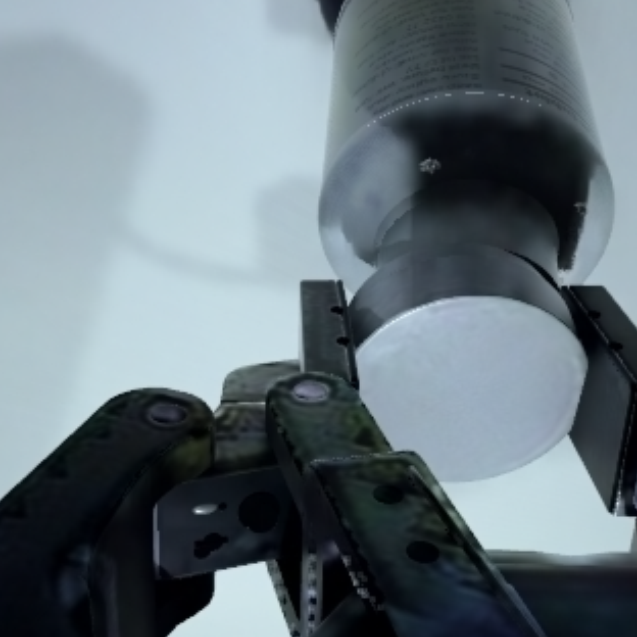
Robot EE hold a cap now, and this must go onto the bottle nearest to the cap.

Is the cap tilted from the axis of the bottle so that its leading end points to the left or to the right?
left
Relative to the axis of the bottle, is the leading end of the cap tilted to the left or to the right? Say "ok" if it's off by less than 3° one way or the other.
left
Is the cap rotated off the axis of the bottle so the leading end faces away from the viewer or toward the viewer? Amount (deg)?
away, 8°
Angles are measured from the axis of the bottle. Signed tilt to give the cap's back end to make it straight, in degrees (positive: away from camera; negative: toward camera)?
+8°
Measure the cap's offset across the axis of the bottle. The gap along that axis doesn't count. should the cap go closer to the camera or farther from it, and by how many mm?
farther from the camera, 1.9 mm
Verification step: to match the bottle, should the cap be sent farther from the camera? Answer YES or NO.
YES
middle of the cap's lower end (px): (448, 332)
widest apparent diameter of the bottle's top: 187 px
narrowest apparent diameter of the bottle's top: 127 px
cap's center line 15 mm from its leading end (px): (461, 390)
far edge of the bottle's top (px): (471, 374)
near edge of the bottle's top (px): (465, 245)
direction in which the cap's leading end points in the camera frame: [0.01, -0.59, 0.81]
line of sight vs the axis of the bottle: 46°
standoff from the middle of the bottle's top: 6.0 mm
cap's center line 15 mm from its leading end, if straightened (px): (451, 400)
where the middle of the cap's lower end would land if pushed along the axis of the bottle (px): (447, 307)
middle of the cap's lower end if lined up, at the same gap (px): (470, 339)
